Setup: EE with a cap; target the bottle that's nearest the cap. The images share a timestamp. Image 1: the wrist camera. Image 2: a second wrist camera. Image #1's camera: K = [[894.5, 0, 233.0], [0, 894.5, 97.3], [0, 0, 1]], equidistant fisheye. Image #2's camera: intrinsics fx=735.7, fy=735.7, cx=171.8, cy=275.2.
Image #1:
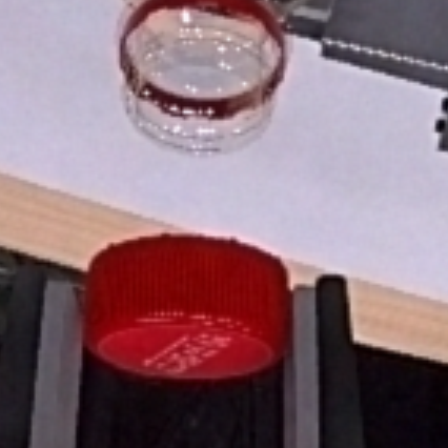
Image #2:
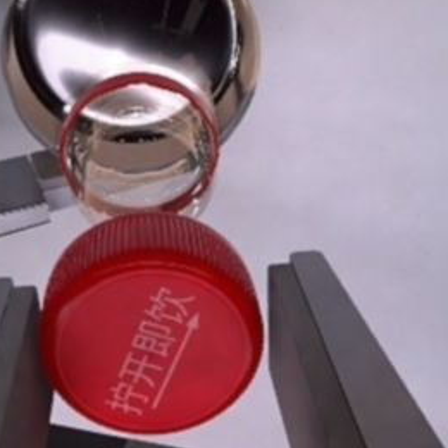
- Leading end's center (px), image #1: (188,273)
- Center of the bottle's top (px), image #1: (198,111)
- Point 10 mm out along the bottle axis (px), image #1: (195,157)
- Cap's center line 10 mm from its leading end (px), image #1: (186,337)
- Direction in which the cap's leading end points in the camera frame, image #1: [0.02, -0.83, 0.56]
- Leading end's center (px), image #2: (150,304)
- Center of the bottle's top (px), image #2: (142,187)
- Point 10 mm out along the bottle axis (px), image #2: (144,217)
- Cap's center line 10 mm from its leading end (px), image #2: (152,343)
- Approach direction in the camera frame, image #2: [-0.07, -0.60, 0.79]
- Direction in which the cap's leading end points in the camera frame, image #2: [-0.05, -0.48, 0.87]
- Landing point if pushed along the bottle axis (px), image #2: (141,189)
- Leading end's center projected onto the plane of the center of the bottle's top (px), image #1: (200,110)
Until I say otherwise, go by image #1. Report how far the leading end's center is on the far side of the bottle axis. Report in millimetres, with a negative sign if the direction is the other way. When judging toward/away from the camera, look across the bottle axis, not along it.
-1
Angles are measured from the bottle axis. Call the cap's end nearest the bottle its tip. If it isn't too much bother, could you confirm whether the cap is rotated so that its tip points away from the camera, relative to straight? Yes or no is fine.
No
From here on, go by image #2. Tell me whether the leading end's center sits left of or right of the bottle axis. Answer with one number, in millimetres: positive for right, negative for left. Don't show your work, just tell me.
0
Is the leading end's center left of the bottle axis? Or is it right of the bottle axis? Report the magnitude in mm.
0 mm
